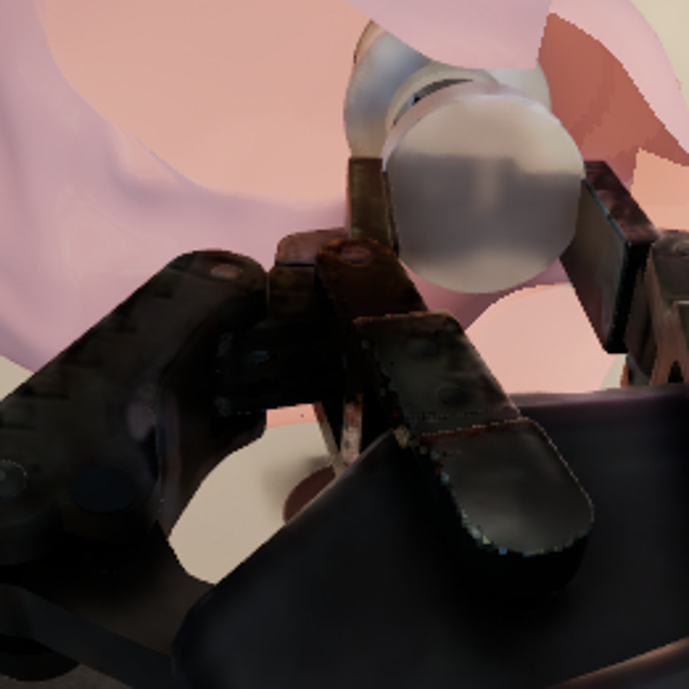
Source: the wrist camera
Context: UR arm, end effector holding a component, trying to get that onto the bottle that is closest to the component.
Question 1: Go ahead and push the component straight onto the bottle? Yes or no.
Yes. It's lined up and straight, so push it straight on.

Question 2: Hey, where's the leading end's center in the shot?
(476, 178)

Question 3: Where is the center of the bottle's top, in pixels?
(455, 142)

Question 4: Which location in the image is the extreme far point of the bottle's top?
(474, 200)

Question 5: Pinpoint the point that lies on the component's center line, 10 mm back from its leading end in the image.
(482, 195)

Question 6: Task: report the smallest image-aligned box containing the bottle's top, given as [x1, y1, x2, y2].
[390, 78, 519, 203]

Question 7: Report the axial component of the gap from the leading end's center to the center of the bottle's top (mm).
34.4 mm

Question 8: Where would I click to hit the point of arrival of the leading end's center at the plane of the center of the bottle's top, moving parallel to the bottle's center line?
(460, 133)

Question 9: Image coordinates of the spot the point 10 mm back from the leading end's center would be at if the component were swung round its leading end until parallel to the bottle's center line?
(481, 194)
